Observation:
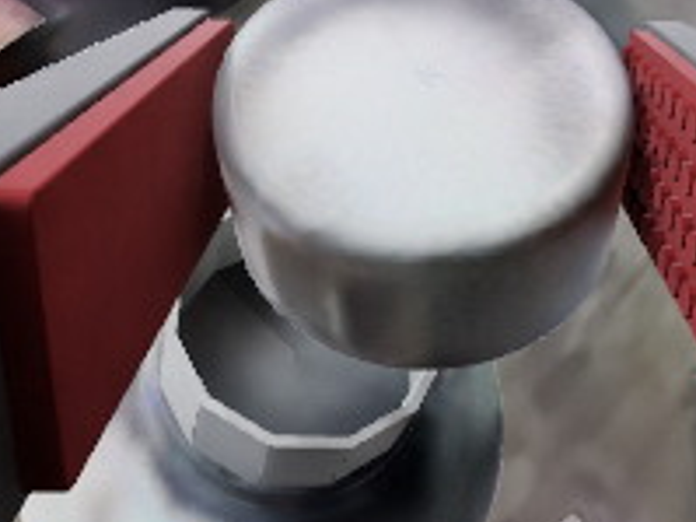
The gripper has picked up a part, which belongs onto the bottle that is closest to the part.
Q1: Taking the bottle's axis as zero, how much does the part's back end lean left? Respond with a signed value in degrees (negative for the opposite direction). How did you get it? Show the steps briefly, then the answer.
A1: Lower end at [426, 196]
20 mm back along its center line: [429, 90]
If it were straight, that would be at [475, 96]
The difference has a component of 44.8 px left
At about 8.95 px/mm, that's 44.8 / 8.95 = 5.0 mm
Its back end leans asin(5.0 / 20) = 14° that way, so its lower end points right
So: 14
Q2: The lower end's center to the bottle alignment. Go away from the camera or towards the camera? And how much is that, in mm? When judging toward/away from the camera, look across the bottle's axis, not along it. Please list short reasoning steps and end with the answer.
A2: Lower end at [426, 196], bottle at [313, 307]
Gap along the axis ≈ 28.1 mm
Pushed straight on, it lands at [376, 299]
Its miss has a component of 31.7 px away from the camera
Scale that way ≈ 5.92 px/mm
Offset = 31.7 / 5.92 = 5.4 mm
So: towards, 5.4 mm
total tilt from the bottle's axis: 15 degrees
